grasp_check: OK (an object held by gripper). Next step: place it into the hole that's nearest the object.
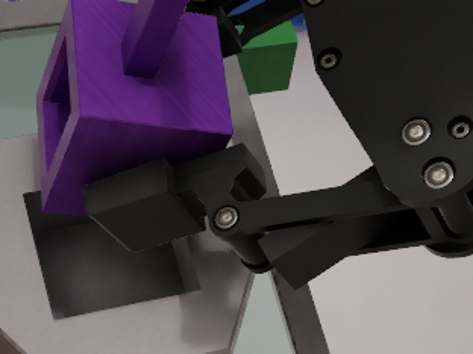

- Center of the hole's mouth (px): (111, 241)
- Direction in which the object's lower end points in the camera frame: [-0.42, 0.48, 0.77]
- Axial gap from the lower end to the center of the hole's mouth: 11.4 mm
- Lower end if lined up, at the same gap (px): (111, 215)
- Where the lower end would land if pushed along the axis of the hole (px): (109, 188)

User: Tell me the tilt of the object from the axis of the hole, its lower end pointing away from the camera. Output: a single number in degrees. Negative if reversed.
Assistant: -3

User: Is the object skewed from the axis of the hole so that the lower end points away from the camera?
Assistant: No

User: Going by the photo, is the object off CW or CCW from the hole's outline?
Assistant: It's off 9° CW.

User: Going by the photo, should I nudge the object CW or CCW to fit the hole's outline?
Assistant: Nudge it 9° CCW.

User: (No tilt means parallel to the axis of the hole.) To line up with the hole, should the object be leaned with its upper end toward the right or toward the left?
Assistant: Its upper end should be leaned toward the left.

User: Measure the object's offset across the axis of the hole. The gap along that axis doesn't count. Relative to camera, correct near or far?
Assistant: Near

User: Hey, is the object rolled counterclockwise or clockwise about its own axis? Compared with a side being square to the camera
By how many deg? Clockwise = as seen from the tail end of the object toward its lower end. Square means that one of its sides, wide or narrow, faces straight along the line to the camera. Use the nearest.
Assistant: Counterclockwise, 23°
